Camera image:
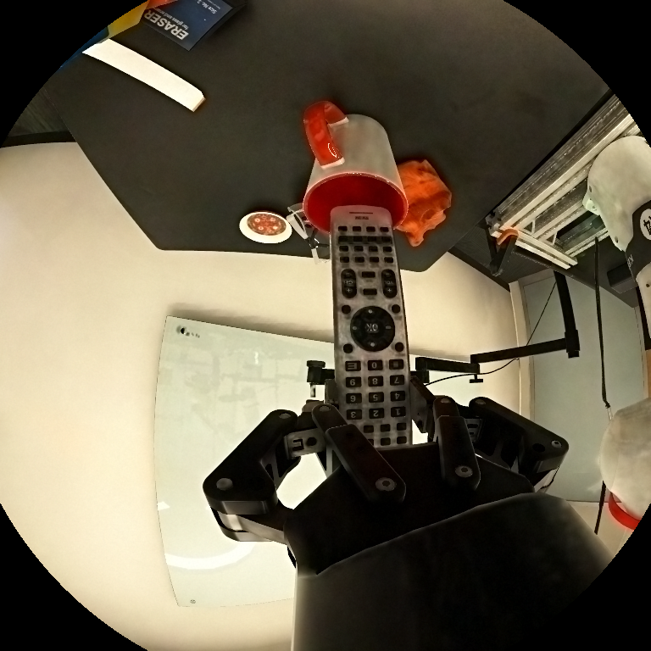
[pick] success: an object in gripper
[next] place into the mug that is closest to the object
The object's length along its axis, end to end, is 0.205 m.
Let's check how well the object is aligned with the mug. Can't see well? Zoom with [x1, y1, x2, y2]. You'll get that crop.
[80, 50, 480, 450]
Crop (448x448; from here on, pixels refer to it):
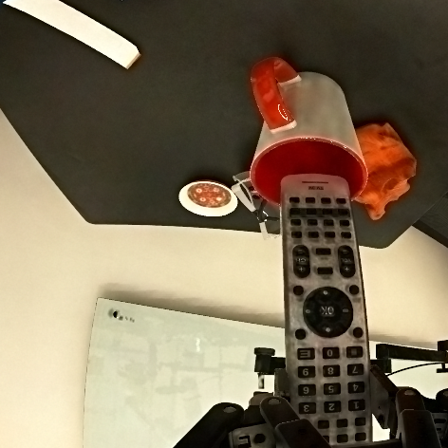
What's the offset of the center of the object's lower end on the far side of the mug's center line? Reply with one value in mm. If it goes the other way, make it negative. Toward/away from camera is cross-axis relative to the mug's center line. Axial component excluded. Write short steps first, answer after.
Leading end at [312, 178], mug at [308, 180]
Gap along the axis ≈ 5.6 mm
Pushed straight in, it lands at [312, 173]
Its miss has a component of 7.7 px nearer to the camera
Scale that way ≈ 0.84 px/mm
Offset = 7.7 / 0.84 = 9.2 mm
Answer: -9.2
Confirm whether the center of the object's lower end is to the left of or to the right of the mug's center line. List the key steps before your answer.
Leading end at [312, 178], mug at [308, 180]
Gap along the axis ≈ 5.6 mm
Pushed straight in, it lands at [312, 173]
Its miss has a component of 3.6 px to the right
Scale that way ≈ 1.34 px/mm
Offset = 3.6 / 1.34 = 2.7 mm
Answer: right
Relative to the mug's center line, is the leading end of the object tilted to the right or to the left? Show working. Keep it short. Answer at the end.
Leading end at [312, 178]
50 mm back along its center line: [318, 237]
If it were straight, that would be at [312, 237]
The difference has a component of 6.0 px to the right
At about 1.55 px/mm, that's 6.0 / 1.55 = 3.9 mm
Its tail end leans asin(3.9 / 50) = 4° that way, so its leading end points to the left
Answer: left
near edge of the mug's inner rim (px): [307, 140]
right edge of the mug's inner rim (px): [363, 182]
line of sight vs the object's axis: 50 deg
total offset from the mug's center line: 9.5 mm
